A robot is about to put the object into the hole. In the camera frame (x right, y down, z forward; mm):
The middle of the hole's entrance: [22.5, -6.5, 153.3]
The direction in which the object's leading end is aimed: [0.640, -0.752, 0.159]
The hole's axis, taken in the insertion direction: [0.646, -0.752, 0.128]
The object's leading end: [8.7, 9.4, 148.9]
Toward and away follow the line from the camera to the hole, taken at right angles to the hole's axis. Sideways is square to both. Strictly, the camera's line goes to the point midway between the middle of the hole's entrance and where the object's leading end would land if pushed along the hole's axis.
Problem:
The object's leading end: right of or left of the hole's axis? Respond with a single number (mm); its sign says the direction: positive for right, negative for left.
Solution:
0.0

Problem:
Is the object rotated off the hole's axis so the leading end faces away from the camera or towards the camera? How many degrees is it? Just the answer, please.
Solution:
1.8 deg away

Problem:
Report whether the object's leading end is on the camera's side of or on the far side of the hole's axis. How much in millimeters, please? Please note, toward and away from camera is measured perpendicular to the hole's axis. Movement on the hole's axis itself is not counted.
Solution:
1.7 mm to the camera's side

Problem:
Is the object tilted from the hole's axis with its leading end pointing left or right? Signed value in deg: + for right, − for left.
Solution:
-0.4
